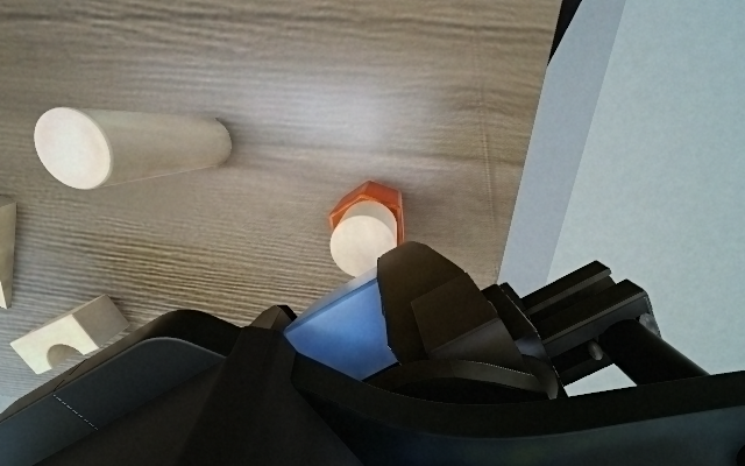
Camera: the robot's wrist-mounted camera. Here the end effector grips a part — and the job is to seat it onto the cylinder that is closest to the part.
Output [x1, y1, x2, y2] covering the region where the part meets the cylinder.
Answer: [270, 180, 540, 450]
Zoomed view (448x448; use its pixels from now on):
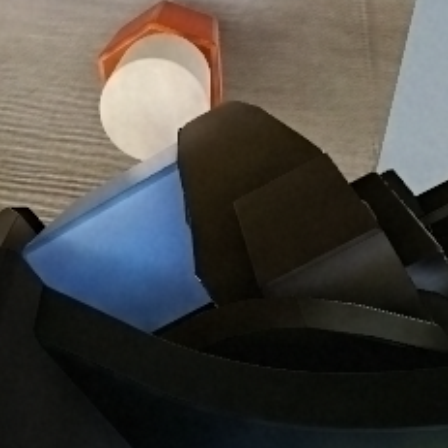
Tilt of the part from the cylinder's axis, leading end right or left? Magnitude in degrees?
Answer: Right, 5 deg
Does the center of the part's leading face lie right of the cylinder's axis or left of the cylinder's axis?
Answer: Right
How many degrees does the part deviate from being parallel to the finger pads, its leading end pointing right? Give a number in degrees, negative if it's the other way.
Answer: 0
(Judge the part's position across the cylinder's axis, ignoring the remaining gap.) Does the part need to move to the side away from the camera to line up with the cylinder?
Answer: No
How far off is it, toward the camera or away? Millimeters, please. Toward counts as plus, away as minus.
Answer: -8.8 mm
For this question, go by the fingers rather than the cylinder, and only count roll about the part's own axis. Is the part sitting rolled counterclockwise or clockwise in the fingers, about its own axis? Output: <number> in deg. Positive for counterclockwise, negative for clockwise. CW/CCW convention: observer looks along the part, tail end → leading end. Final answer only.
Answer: 1
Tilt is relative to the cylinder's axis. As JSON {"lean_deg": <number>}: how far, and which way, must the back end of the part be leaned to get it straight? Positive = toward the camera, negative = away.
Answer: {"lean_deg": -14}
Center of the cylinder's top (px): (153, 112)
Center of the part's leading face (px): (166, 227)
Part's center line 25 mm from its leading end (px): (148, 277)
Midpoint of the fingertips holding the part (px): (132, 206)
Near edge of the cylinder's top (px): (165, 59)
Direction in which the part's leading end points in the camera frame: [0.11, -0.06, 0.99]
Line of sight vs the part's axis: 19 deg
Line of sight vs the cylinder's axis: 22 deg
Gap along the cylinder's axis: 36.9 mm
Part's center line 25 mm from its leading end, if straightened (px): (152, 315)
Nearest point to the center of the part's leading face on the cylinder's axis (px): (133, 179)
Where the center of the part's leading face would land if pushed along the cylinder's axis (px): (179, 150)
